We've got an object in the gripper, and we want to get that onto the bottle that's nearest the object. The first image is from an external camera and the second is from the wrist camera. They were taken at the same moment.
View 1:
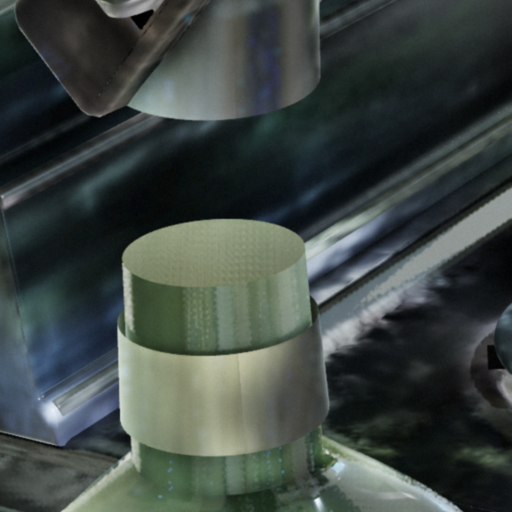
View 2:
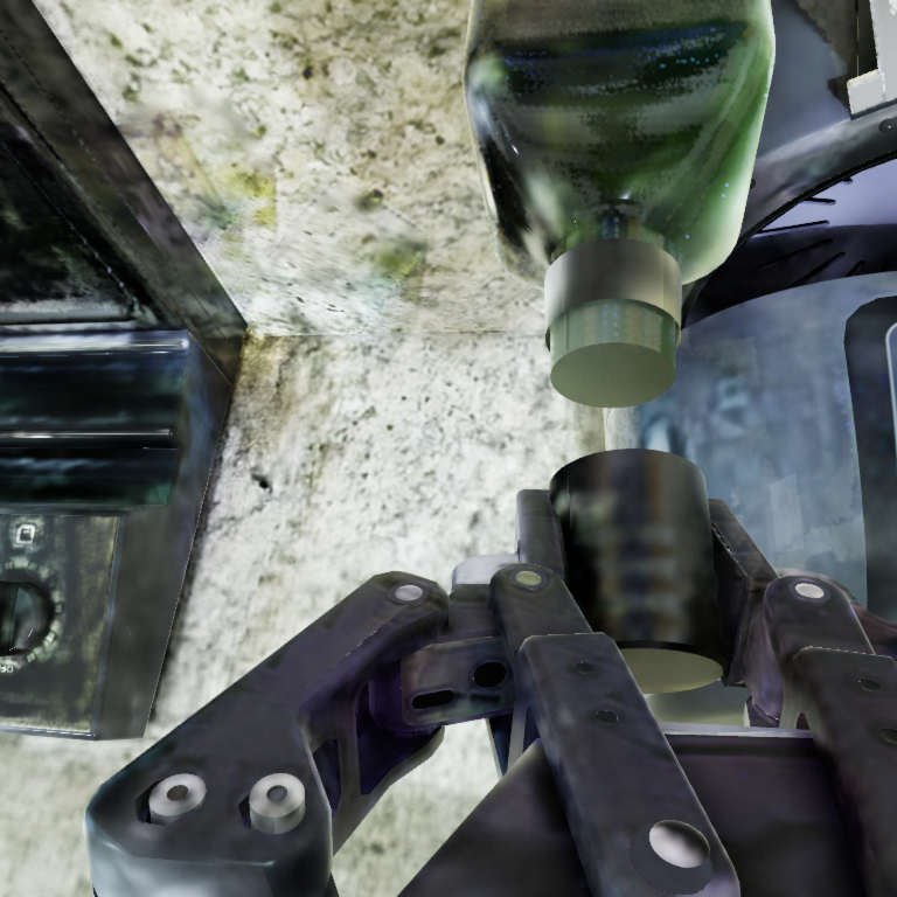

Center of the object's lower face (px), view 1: [213, 77]
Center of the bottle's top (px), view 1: [213, 251]
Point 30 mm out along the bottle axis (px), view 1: [199, 61]
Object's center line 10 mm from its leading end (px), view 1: [211, 13]
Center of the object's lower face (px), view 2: [625, 487]
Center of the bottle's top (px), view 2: [611, 377]
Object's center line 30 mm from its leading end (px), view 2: [635, 632]
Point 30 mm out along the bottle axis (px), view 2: [611, 501]
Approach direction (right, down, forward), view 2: [0.09, -0.89, 0.44]
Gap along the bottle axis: 28.9 mm
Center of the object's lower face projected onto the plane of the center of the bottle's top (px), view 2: [624, 367]
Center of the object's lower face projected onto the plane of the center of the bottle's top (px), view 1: [226, 262]

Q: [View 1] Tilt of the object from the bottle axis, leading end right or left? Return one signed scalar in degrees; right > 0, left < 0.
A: -2

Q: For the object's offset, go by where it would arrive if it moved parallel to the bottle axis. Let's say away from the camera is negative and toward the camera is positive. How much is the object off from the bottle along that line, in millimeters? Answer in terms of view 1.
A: +4.7 mm

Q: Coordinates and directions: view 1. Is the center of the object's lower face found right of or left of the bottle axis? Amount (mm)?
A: Right, 1.8 mm

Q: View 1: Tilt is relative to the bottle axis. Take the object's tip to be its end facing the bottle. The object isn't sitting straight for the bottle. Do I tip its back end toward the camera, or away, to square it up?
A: Away

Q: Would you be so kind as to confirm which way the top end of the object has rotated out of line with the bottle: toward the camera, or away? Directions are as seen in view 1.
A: Toward

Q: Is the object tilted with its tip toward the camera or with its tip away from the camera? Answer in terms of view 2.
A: It's tilted 4° with its tip away from the camera.

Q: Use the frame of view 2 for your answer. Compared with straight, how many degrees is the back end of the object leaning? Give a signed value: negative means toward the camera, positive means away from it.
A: -4°
